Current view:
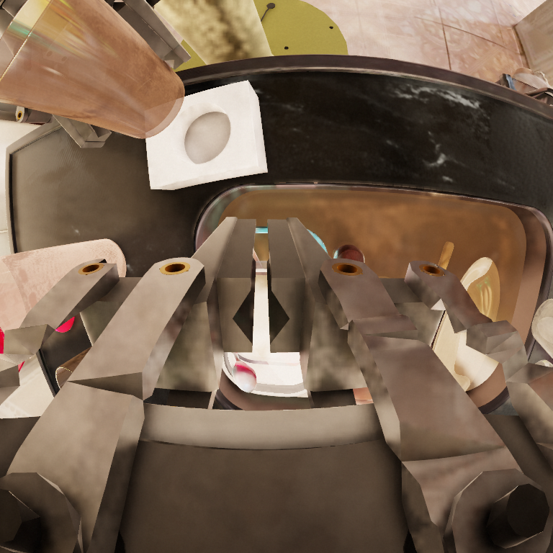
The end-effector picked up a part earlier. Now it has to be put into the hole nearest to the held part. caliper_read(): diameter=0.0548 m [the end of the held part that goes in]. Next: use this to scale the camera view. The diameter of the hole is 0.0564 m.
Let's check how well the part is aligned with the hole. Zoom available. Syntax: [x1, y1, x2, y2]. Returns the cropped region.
[10, 0, 270, 260]
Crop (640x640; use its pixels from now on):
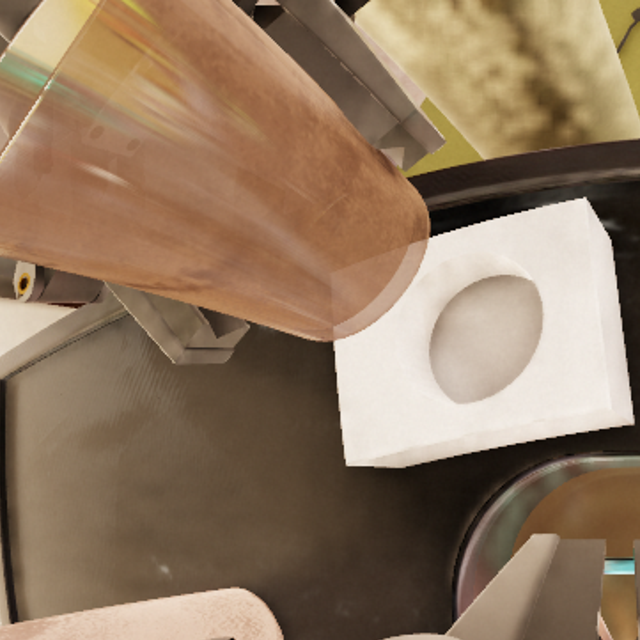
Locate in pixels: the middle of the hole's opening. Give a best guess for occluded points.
[466, 326]
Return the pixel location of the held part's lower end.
[354, 259]
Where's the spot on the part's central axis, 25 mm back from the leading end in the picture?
[298, 224]
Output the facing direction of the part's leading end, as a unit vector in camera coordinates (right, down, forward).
[0.22, -0.13, 0.97]
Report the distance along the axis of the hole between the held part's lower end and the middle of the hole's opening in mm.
58 mm
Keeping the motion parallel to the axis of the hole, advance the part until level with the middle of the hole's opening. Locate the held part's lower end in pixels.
[441, 306]
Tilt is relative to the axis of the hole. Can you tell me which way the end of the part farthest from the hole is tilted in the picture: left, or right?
Left
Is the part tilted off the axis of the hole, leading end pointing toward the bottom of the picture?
Yes
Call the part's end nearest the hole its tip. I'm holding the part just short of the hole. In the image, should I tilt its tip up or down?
Up
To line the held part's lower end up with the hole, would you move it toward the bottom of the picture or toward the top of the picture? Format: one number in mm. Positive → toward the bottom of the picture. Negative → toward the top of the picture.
9
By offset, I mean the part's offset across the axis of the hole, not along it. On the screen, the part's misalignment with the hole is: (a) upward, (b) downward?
(a) upward
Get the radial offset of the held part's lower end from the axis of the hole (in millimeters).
13 mm
